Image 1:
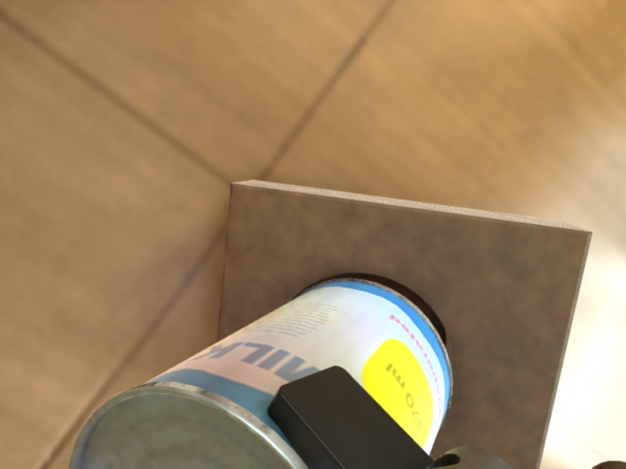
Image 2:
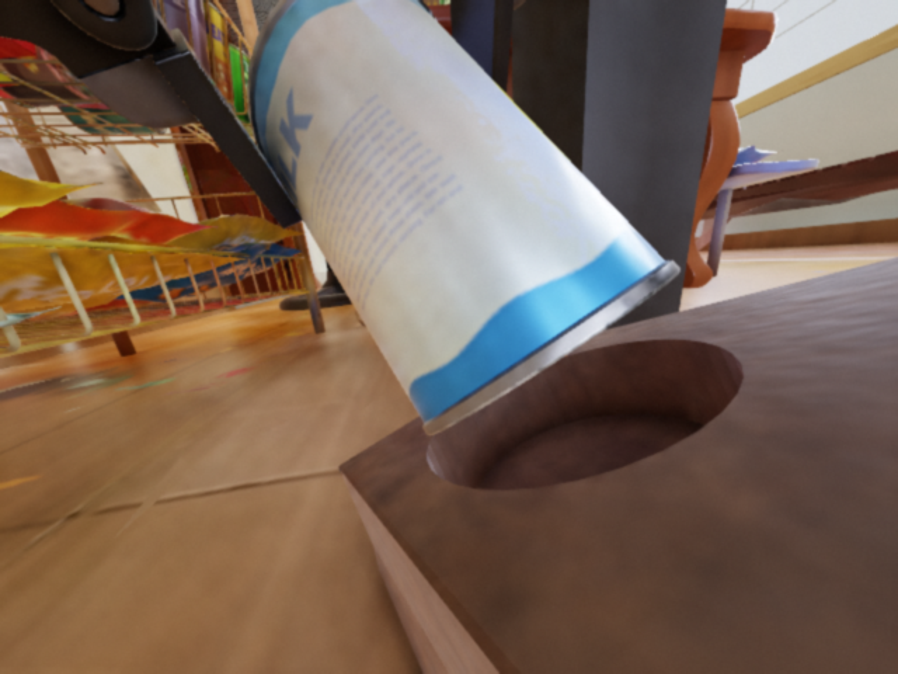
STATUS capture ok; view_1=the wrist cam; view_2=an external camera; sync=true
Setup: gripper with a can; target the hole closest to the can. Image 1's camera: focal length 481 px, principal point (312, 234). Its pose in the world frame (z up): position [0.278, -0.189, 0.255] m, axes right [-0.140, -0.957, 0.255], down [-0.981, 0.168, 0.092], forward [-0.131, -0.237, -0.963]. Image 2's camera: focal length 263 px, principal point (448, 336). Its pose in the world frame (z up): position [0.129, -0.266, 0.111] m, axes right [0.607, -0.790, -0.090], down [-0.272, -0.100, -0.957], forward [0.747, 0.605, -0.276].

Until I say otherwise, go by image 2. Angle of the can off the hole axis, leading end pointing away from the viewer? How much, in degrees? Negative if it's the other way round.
-9
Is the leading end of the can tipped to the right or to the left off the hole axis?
Right
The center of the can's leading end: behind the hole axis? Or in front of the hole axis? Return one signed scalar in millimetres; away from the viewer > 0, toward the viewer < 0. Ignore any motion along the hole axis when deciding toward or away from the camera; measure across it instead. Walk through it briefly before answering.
Image 2: leading end at (537, 360), hole at (549, 394)
Image 1: leading end at (356, 369), hole at (358, 362)
Let g be the gap along the axis, d the offset away from image 2's camera, and s the offset to the right in image 2
s ≈ 0.9 mm
In image 2 it looks 9.9 mm out along the axis: 0.95 g + 0.33 d = 9.9
In image 1 it looks 2.9 mm out along the axis: 0.41 g - 0.66 d - 0.63 s = 2.9
Solving: g = 10.1 mm, d = 1.0 mm
So: 1.0
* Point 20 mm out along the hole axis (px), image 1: (353, 384)
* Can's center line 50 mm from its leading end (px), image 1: (300, 433)
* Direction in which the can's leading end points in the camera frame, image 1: [0.42, -0.14, 0.90]
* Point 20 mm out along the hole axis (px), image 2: (520, 330)
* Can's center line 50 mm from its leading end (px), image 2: (443, 232)
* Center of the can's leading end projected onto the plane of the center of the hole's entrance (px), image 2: (552, 392)
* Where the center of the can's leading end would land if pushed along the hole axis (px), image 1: (358, 359)
